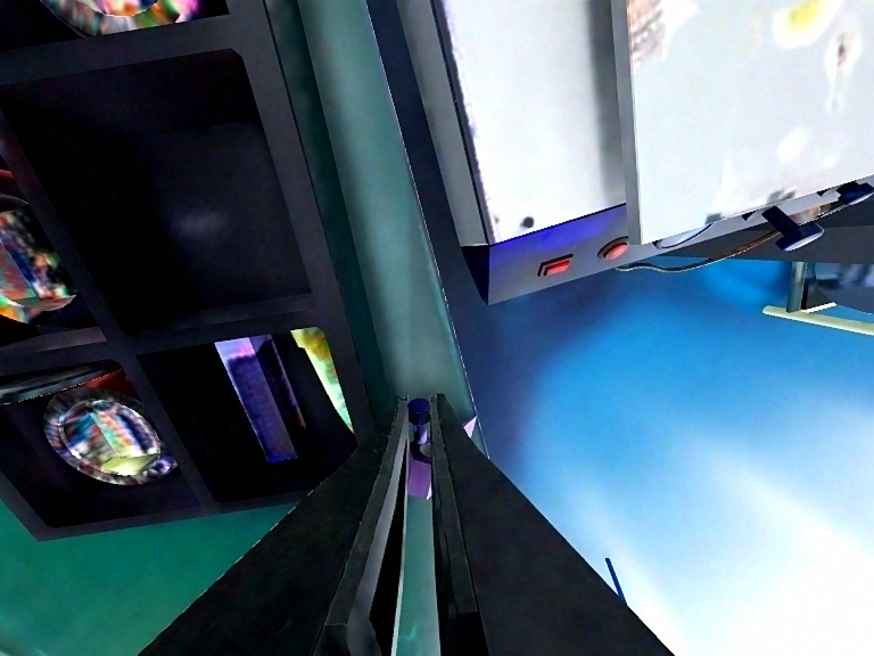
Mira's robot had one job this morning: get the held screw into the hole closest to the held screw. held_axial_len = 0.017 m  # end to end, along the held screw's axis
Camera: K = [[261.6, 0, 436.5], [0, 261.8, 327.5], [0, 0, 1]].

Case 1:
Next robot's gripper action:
Swing the held screw's back end 10° to the right and 6° away from the viewer, pivoting on its leading end. Move the held screw 3.7 mm to the right and 1.1 mm toward the viewer. Then slide it straight in.
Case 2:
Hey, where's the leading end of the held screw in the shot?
(420, 440)
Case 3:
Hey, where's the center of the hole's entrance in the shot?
(428, 449)
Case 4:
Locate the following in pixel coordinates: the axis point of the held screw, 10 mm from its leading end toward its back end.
(419, 420)
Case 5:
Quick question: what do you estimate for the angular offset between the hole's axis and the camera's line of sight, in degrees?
49°
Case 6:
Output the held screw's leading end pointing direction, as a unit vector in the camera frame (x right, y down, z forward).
[0.00, 0.93, 0.38]
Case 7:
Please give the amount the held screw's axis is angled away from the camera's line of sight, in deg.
45°
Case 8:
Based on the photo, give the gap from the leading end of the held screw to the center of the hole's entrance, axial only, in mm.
2.2 mm
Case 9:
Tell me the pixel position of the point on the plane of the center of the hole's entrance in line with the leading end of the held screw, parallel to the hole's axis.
(419, 445)
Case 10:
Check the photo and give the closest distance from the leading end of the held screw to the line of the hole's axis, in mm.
3.8 mm
